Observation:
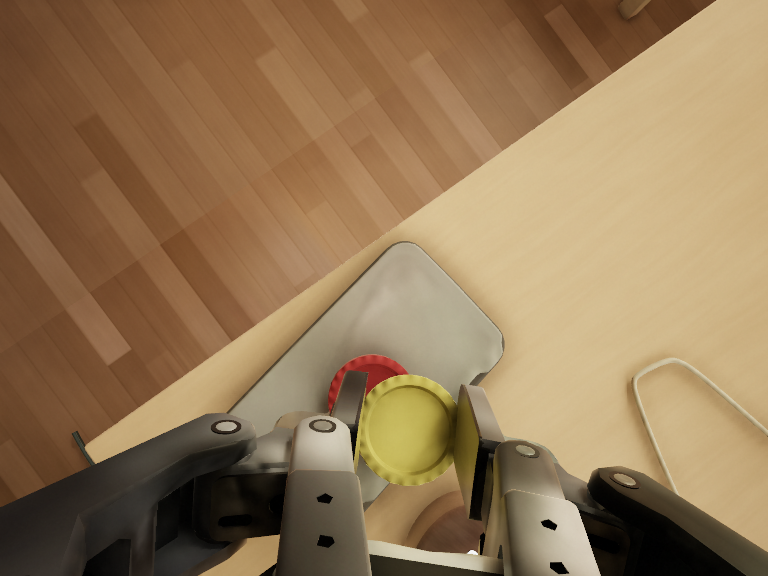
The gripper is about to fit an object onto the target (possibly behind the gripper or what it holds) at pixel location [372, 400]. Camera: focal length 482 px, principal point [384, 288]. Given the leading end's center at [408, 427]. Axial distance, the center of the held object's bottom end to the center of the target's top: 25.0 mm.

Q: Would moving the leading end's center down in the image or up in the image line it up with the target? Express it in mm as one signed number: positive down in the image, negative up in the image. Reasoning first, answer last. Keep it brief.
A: Leading end at [408, 427], target at [372, 400]
Gap along the axis ≈ 25.0 mm
Pushed straight on, it lands at [397, 412]
Its miss has a component of 12.7 px down in the image
Scale that way ≈ 2.83 px/mm
Offset = 12.7 / 2.83 = 4.5 mm
Answer: -4.5

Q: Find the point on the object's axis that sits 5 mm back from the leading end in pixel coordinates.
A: [409, 429]

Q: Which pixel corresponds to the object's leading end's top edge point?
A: [407, 374]

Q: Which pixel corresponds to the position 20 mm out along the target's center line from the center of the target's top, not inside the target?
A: [377, 410]

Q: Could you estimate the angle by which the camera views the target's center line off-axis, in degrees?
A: 10

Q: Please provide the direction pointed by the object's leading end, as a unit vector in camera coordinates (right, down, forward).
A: [-0.01, 0.17, 0.99]

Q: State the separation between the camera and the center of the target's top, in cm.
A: 17.8 cm
